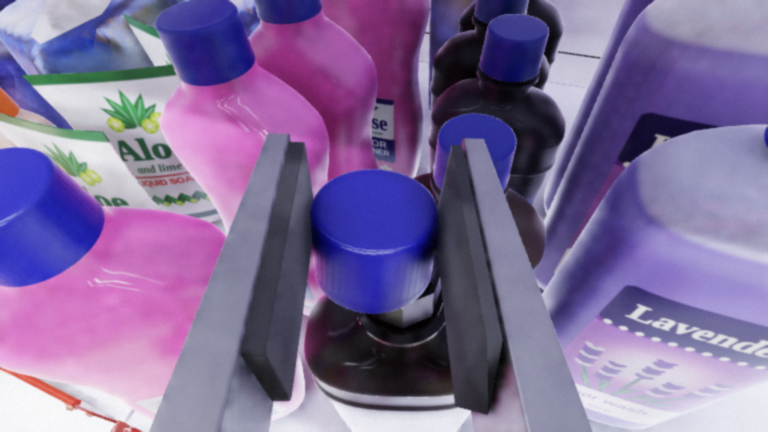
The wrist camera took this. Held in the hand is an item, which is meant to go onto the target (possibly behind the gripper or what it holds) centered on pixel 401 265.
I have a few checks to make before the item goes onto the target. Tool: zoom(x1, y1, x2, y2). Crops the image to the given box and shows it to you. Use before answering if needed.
zoom(300, 140, 530, 370)
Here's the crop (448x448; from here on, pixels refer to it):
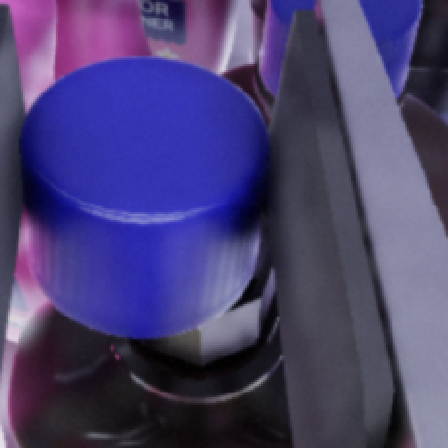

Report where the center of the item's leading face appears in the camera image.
(142, 240)

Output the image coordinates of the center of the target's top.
(197, 244)

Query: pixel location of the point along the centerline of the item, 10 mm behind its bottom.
(144, 184)

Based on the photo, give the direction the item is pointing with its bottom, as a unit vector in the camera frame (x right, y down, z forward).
[-0.04, 0.73, 0.68]

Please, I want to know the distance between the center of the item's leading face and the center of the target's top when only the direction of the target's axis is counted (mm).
10

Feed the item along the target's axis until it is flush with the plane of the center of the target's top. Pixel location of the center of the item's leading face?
(147, 281)

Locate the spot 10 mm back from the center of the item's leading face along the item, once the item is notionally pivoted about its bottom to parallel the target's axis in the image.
(137, 194)

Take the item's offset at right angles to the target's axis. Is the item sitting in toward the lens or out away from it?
in

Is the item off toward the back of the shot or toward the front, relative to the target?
Toward the front

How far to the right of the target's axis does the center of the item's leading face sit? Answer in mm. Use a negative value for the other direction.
-7

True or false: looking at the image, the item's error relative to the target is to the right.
False

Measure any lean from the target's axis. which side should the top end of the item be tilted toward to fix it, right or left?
left

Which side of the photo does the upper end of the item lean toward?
The right.

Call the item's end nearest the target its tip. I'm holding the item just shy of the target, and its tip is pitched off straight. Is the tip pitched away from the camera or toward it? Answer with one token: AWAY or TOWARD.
TOWARD

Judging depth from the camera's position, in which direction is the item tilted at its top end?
Away from the camera's position

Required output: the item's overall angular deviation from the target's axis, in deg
9
